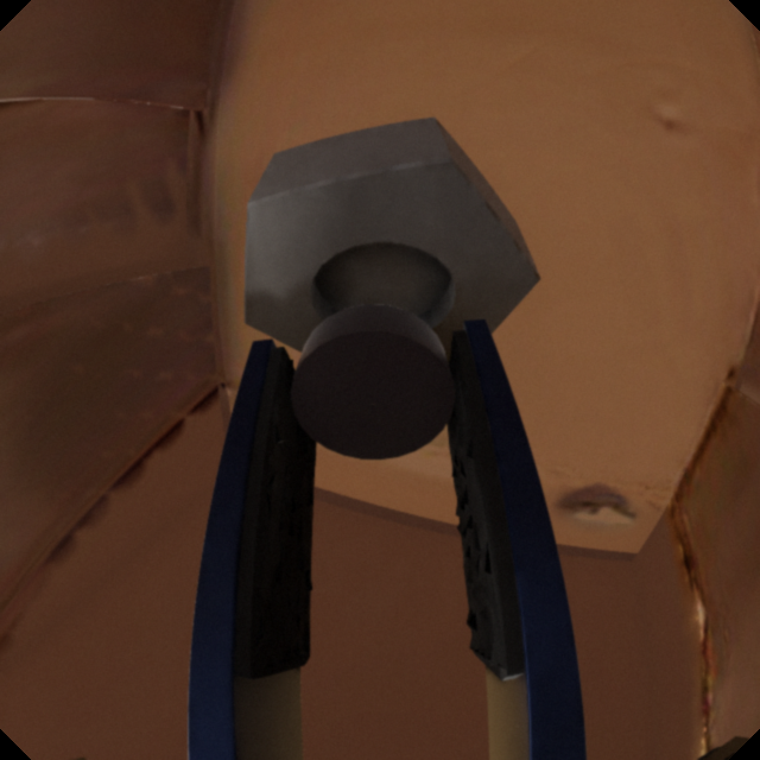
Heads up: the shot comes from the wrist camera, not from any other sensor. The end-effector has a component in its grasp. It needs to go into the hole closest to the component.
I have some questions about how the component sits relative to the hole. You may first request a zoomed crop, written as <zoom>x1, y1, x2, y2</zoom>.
<zoom>200, 170, 500, 470</zoom>
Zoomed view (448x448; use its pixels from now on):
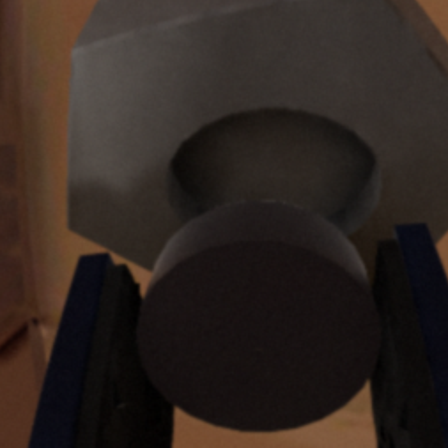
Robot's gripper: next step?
Swing the component's back end 24 degrees farther from the camera, pivoting on its leading end. Shift the component 1.9 mm right. Then slide it straight in.
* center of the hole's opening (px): (273,193)
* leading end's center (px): (259,297)
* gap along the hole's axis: 18.5 mm
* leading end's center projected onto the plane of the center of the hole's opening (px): (260,192)
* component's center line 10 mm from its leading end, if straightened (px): (259,369)
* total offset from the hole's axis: 1.9 mm
